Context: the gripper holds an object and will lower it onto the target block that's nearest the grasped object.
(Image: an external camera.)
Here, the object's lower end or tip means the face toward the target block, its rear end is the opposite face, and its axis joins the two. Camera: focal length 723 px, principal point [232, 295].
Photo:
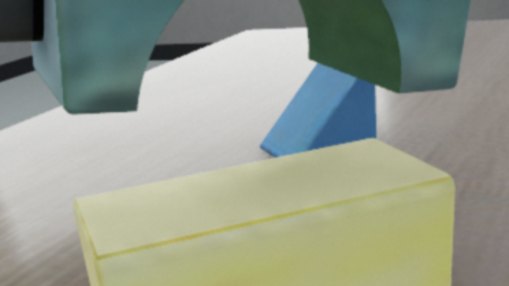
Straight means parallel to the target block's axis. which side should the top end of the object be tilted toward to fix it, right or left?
left
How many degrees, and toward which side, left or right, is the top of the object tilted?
7 degrees, right
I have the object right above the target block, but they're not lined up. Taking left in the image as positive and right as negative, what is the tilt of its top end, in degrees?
-7°
